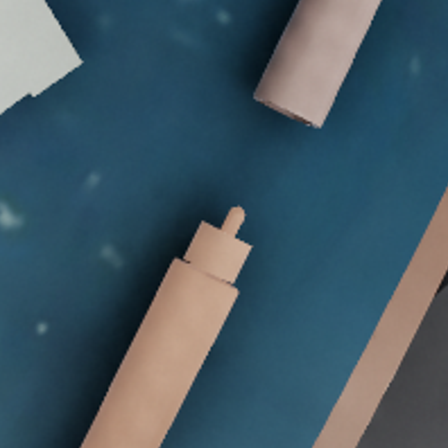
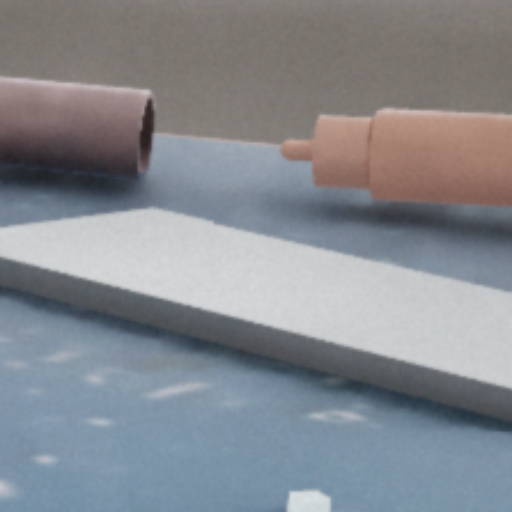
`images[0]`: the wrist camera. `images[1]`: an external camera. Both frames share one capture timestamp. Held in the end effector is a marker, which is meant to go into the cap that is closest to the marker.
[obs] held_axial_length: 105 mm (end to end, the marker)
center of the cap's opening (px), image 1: (286, 112)
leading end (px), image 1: (240, 207)
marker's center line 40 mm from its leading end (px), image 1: (131, 422)
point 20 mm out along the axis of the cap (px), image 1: (233, 223)
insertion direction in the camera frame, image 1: [0.42, -0.89, -0.18]
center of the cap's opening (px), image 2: (146, 135)
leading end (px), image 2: (280, 149)
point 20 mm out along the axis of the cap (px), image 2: (302, 150)
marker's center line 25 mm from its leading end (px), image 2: (479, 159)
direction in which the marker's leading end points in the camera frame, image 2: [-0.97, -0.07, 0.25]
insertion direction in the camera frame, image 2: [-0.98, -0.11, 0.18]
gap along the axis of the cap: 17 mm
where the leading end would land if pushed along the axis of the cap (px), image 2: (146, 136)
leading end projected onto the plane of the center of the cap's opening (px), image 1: (286, 112)
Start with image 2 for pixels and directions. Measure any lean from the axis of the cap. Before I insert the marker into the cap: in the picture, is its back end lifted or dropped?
Lifted
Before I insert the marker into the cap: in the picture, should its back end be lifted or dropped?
Dropped
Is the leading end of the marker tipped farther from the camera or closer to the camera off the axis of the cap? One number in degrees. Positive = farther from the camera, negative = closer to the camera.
4
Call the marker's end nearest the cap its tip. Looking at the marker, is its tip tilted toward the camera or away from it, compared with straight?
away
